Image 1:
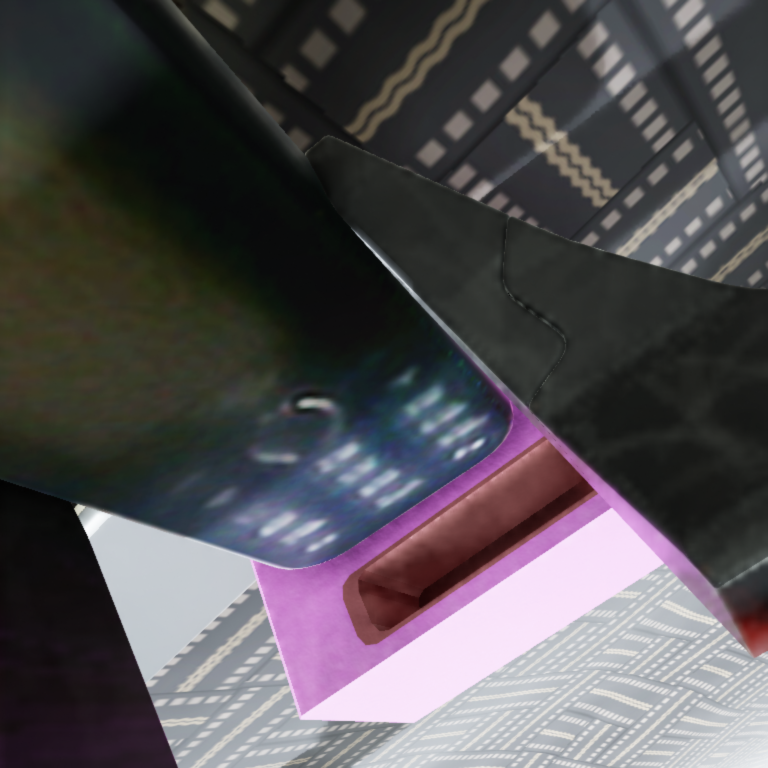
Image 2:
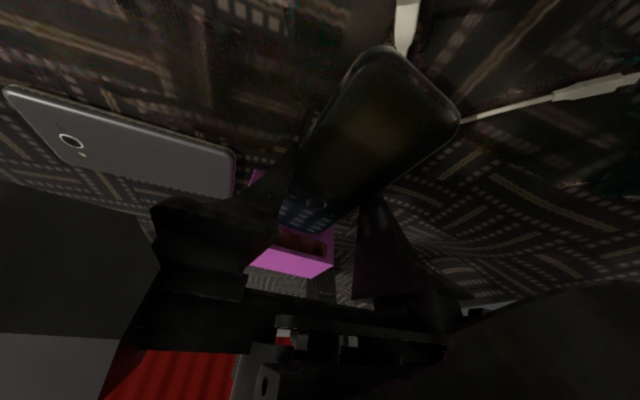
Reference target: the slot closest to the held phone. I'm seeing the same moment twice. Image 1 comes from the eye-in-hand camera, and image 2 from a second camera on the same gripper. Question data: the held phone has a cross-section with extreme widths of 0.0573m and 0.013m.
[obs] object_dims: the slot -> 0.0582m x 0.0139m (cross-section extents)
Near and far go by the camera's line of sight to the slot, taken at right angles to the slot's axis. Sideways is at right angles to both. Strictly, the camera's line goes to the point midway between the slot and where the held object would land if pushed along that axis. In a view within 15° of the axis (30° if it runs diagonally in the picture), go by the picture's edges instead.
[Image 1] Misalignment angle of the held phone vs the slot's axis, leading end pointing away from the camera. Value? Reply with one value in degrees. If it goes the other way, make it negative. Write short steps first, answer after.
If it were straight, the held phone would be seen about 34° from end-on
It's seen about 31° from end-on
Its back end leans 34 - 31 = 3° towards the camera, so its leading end points away from the camera
So: 3

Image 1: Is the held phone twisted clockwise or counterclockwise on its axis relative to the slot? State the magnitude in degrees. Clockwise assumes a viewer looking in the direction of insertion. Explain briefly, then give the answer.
Across its leading end, its midline runs from x=322, y=541 to x=493, y=425
Matched to the slot, that would run from x=322, y=542 to x=492, y=424
So it's rolled about 1° clockwise
So: 1° clockwise

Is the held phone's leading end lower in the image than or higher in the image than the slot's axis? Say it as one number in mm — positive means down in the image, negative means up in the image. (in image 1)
-0.9

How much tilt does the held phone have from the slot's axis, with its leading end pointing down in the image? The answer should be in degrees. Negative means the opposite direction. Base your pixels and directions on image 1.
2

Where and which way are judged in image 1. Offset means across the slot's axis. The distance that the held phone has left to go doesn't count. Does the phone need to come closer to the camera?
Yes.

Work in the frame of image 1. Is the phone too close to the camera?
No.
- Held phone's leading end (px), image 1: x=405, y=485
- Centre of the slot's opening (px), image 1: x=477, y=528
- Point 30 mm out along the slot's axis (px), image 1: x=400, y=488
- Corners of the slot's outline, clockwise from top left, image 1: x=353, y=577, x=580, y=415, x=621, y=471, x=377, y=637
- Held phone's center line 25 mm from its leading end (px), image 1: x=344, y=447
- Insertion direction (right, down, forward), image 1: [0.52, 0.37, 0.77]
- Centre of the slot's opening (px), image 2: x=294, y=241
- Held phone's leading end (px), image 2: x=290, y=222
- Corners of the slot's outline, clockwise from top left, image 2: x=263, y=225, x=323, y=243, x=323, y=257, x=259, y=240
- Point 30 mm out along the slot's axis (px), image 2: x=309, y=226
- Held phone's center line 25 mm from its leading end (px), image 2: x=302, y=209
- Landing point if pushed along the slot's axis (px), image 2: x=288, y=224
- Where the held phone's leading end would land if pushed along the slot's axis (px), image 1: x=414, y=490
